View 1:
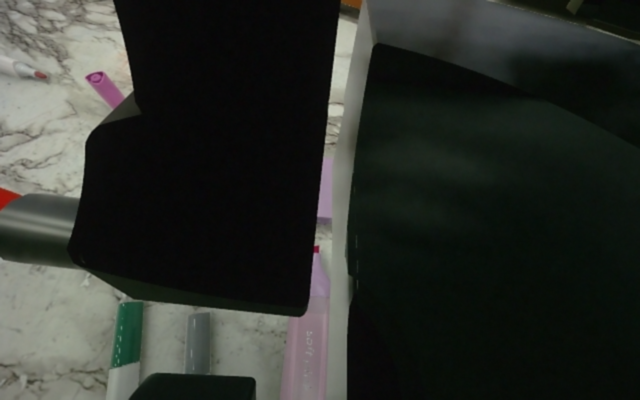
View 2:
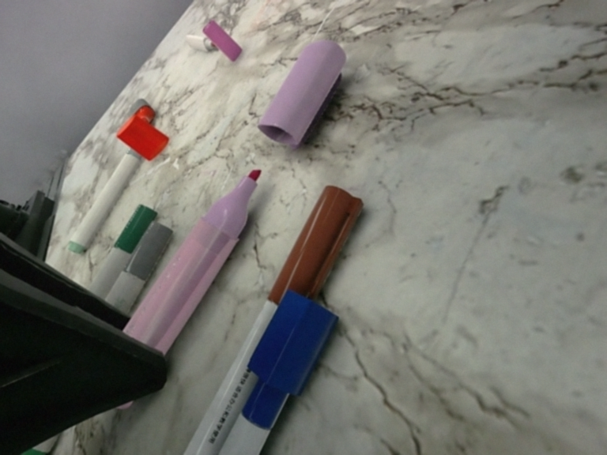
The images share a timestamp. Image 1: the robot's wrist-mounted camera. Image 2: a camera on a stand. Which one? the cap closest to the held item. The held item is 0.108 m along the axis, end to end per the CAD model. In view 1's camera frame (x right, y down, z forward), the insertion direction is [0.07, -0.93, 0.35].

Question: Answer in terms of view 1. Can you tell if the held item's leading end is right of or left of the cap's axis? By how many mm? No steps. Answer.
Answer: Left, 4 mm
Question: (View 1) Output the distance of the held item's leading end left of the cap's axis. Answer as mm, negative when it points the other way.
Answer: 4
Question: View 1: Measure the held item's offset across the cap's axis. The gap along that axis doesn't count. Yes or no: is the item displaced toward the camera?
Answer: No
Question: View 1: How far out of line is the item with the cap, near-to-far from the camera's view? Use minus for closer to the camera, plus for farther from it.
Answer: +2 mm
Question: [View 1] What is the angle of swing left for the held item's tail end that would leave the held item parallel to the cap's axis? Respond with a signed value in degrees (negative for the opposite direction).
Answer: 0
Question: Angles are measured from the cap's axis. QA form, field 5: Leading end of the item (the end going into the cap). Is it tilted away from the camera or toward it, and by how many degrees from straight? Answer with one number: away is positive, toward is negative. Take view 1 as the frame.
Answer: 3°
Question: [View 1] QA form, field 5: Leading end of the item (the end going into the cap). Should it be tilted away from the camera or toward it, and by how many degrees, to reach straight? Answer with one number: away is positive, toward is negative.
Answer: -3°
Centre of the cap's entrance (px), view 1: [324, 220]
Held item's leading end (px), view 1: [316, 244]
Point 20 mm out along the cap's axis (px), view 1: [322, 250]
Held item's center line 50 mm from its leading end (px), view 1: [310, 331]
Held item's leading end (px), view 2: [258, 169]
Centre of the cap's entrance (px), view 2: [277, 134]
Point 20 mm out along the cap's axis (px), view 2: [253, 174]
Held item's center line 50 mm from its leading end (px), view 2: [193, 267]
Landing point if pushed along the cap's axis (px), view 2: [277, 138]
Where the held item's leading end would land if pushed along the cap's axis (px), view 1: [318, 220]
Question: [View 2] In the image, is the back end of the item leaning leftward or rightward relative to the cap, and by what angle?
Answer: Leftward, 3°
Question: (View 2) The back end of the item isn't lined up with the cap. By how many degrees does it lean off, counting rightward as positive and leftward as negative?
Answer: -3°
